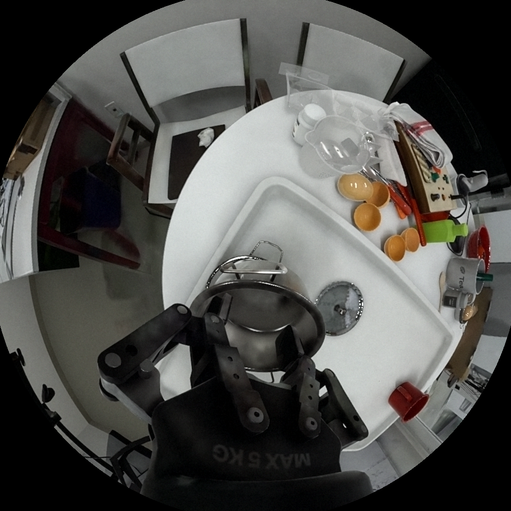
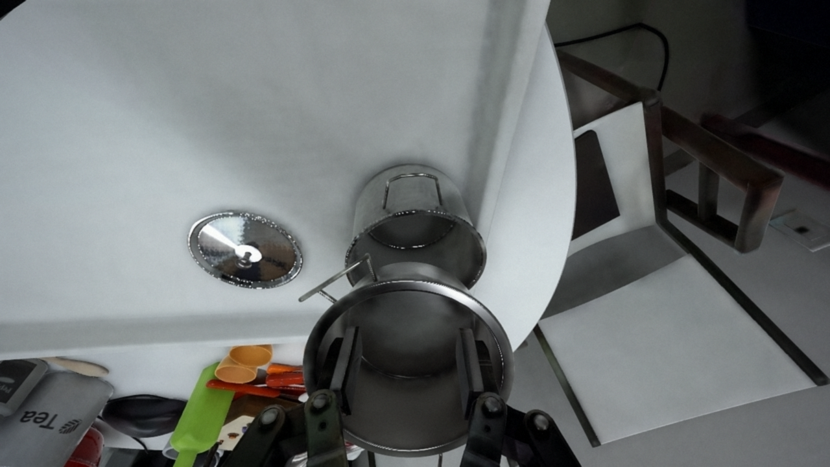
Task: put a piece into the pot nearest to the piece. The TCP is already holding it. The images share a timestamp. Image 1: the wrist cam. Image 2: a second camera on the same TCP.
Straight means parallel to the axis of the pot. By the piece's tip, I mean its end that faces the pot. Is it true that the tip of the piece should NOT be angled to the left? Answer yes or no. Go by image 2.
no

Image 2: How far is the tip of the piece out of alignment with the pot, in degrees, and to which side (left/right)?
3 degrees, right

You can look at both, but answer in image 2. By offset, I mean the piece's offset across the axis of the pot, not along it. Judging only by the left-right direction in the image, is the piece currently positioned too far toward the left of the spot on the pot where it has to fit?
Yes

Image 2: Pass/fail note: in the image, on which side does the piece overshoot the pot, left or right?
Left

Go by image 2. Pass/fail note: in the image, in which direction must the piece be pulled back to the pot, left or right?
Right

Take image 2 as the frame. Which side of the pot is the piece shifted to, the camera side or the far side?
The far side, 13.3 mm.

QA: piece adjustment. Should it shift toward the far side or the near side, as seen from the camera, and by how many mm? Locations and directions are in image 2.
Near side, 13.3 mm

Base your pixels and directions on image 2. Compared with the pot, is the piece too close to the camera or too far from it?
Too far

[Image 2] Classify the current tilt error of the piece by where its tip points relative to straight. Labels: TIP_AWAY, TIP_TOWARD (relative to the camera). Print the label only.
TIP_AWAY

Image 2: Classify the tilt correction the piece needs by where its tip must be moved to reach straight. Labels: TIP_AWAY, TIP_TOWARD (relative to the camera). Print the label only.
TIP_TOWARD
